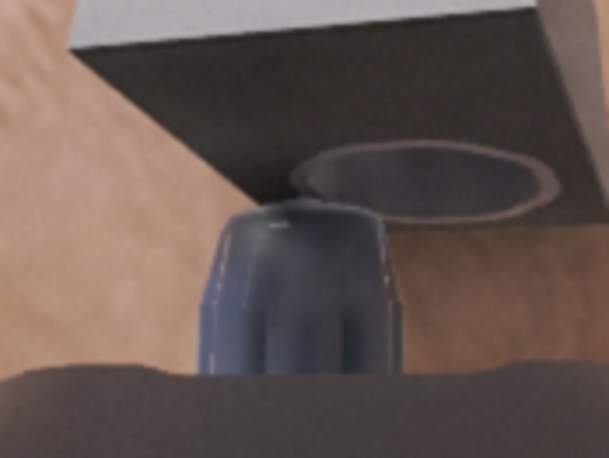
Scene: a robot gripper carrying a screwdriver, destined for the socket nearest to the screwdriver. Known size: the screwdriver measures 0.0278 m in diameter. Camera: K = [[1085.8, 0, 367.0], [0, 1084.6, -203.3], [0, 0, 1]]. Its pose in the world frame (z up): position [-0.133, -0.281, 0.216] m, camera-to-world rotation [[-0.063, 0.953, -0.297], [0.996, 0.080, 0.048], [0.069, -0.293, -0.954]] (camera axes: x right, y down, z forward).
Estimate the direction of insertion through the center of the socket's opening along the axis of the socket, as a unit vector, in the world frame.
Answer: [-0.95, 0.00, -0.33]
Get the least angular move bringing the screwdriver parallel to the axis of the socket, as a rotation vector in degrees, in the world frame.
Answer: [1, -16, -3]
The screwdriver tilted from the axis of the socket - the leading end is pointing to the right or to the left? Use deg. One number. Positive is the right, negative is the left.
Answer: -2
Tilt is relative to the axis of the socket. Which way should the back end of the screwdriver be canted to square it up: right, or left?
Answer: It should be canted left.
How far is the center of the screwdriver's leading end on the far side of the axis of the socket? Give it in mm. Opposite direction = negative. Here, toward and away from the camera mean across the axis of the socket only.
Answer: 1
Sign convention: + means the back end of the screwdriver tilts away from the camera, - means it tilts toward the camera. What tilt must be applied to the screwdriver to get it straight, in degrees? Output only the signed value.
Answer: -16
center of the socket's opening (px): x=424, y=185
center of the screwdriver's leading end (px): x=303, y=197
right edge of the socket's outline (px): x=541, y=190
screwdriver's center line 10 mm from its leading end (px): x=302, y=273
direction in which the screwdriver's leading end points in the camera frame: [0.00, -0.94, 0.35]
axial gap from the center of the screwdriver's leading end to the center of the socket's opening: 2 mm
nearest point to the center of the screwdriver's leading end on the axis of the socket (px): x=424, y=200
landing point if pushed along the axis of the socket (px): x=304, y=183
